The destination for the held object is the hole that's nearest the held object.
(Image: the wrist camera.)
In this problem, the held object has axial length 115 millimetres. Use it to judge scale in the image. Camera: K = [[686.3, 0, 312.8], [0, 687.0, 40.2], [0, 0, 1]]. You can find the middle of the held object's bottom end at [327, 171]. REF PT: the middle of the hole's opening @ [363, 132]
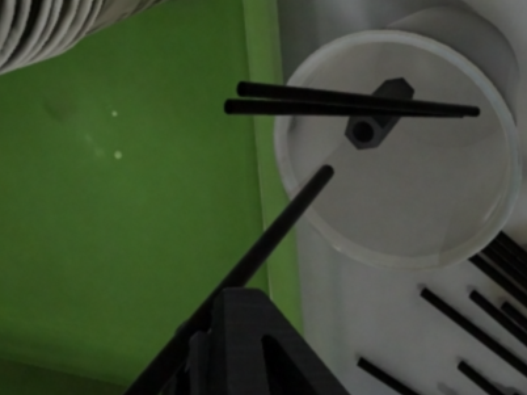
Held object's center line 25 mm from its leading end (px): [298, 205]
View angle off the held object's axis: 26.4 degrees
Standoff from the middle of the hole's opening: 3.51 cm
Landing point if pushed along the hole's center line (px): [363, 131]
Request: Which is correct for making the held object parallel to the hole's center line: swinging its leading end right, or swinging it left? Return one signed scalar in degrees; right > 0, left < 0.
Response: +3.1
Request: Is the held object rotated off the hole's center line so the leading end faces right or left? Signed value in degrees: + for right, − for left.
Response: -3.1
